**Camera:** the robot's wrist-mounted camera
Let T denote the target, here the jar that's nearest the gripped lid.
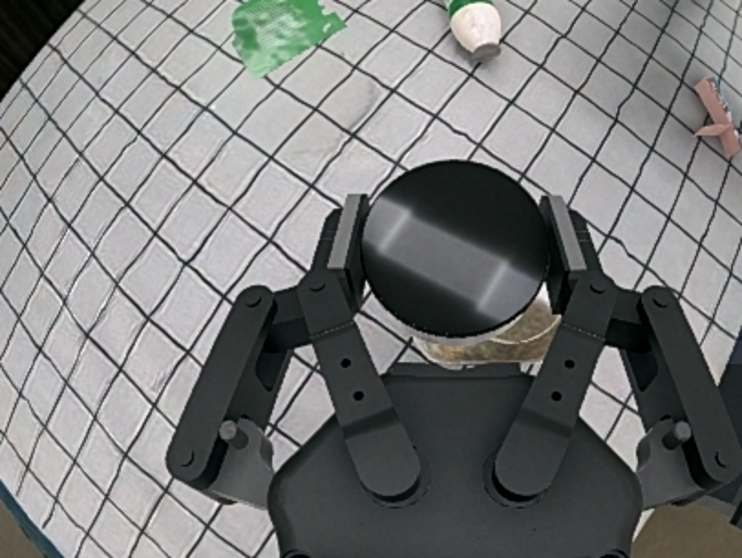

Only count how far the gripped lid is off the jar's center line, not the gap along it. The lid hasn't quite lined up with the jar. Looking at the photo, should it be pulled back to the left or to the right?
It should be pulled back to the right.
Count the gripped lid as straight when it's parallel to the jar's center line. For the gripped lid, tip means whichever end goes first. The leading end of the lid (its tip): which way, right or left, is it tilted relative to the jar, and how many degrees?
Right, 6.2°
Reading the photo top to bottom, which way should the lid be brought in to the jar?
Toward the bottom
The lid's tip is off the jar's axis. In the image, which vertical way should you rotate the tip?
Up
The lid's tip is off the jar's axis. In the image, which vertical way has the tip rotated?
Down
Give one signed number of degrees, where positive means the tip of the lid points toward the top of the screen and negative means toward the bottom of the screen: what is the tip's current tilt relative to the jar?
-7.9
